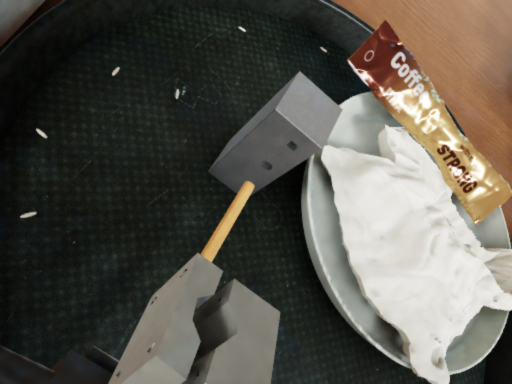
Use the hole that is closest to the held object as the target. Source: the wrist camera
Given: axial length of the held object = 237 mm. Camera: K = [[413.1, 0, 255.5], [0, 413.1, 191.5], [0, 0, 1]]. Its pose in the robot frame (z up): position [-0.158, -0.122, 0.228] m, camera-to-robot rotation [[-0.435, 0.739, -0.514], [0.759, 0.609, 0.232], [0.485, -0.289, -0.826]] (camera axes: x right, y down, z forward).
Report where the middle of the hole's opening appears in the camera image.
(266, 165)
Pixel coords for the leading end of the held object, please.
(250, 183)
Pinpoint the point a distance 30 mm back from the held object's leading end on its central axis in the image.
(220, 233)
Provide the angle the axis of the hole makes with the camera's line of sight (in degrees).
55 degrees
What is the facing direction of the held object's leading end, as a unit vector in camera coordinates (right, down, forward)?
[0.43, -0.74, 0.52]
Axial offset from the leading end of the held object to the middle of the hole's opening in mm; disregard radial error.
9.1 mm
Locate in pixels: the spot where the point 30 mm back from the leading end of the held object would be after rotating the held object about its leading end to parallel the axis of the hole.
(220, 232)
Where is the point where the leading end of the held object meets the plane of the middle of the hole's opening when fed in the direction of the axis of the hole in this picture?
(258, 170)
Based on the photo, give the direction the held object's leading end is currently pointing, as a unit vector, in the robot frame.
[-1.00, -0.01, -0.01]
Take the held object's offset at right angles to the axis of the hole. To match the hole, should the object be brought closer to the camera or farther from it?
Closer
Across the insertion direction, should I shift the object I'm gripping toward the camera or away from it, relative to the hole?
I should shift it toward the camera.
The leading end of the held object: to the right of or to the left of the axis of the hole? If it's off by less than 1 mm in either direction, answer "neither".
Left
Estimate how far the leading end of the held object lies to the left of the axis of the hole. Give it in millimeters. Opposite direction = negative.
2.1
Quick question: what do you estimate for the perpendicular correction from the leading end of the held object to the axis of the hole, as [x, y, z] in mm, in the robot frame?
[0.0, 0.2, 7.4]
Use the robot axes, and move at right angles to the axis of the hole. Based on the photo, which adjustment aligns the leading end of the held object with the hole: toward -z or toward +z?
+z
